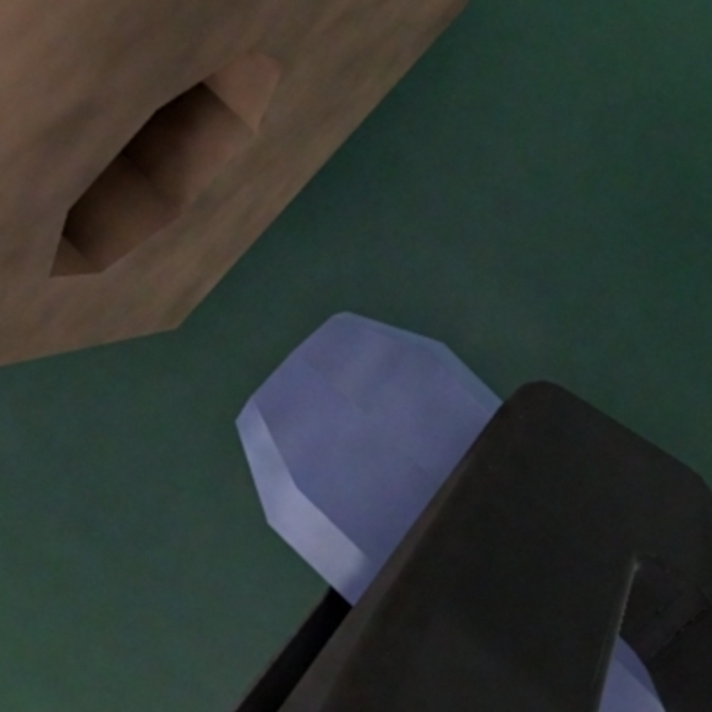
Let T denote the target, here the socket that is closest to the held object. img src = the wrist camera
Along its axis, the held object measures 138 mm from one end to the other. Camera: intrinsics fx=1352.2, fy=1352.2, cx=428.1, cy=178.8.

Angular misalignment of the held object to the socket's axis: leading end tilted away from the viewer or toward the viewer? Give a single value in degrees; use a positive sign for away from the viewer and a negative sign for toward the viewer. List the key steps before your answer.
If it were straight, the held object would be seen about 83° from end-on
It's seen about 84° from end-on
Its tail end leans 84 - 83 = 1° away from the viewer, so its leading end points toward the viewer
=> -1
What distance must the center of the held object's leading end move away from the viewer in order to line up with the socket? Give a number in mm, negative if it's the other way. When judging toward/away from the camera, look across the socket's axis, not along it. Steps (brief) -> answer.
Leading end at [291, 365], socket at [171, 167]
Gap along the axis ≈ 11.7 mm
Pushed straight in, it lands at [165, 241]
Its miss has a component of 49.2 px away from the viewer
Scale that way ≈ 4.35 px/mm
Offset = 49.2 / 4.35 = 11.3 mm
=> -11.3
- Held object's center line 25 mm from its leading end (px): [575, 645]
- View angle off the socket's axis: 73 deg
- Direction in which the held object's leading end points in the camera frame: [-0.72, -0.68, 0.13]
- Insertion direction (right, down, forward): [-0.72, -0.67, 0.15]
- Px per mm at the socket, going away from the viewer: 5.0
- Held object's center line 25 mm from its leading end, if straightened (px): [577, 645]
